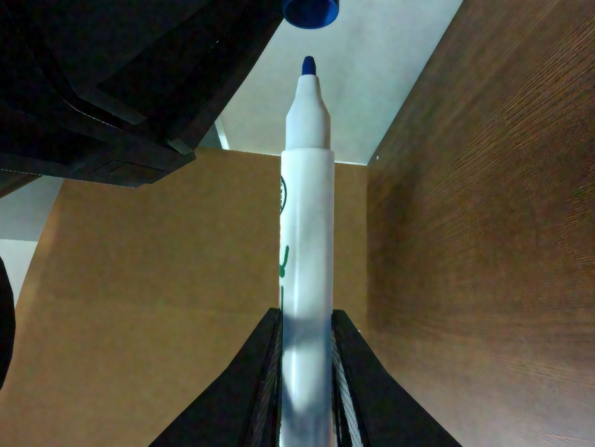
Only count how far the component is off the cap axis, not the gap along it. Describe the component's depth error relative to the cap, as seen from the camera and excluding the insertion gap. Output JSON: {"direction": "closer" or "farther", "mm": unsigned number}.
{"direction": "farther", "mm": 4.7}
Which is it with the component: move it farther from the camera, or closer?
Move it closer to the camera, 4.7 mm.
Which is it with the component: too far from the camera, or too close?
Too far from the camera, 4.7 mm.
